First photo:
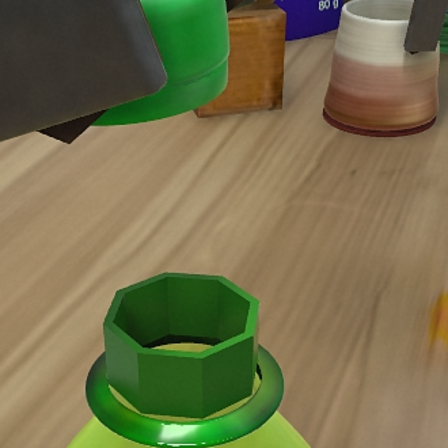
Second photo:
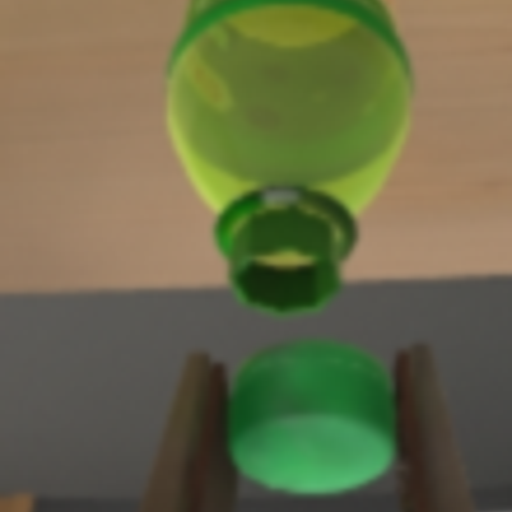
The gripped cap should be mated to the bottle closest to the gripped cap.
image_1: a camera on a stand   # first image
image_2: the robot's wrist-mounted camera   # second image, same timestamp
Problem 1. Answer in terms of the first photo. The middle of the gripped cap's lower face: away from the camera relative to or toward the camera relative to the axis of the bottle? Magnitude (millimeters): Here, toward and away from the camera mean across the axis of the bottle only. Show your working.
The first photo: leading end at (125, 87), bottle at (182, 311)
The second photo: leading end at (312, 386), bottle at (285, 283)
Let g be the gap along the axis, d the offset away from the first photo's camera, and s the offset to the right in the first photo
s ≈ -7.0 mm
In the first photo it looks 32.1 mm out along the axis: 0.84 g + 0.55 d + 0.02 s = 32.1
In the second photo it looks 5.2 mm across the axis (right is positive): 0.88 d + 0.47 s = 5.2
Solving: g = 32.1 mm, d = 9.6 mm
Answer: 9.6 mm away
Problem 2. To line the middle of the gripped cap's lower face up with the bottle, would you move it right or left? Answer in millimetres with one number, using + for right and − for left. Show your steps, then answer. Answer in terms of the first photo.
Leading end at (125, 87), bottle at (182, 311)
Gap along the axis ≈ 32.1 mm
Pushed straight on, it lands at (137, 281)
Its miss has a component of 44.1 px left
Scale that way ≈ 6.31 px/mm
Offset = 44.1 / 6.31 = 7.0 mm
Answer: 7.0
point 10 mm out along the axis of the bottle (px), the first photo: (181, 255)
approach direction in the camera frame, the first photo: [0.02, 0.81, 0.58]
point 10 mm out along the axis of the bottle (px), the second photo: (285, 321)
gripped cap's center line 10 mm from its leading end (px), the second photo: (312, 433)
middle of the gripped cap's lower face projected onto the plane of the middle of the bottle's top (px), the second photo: (311, 252)
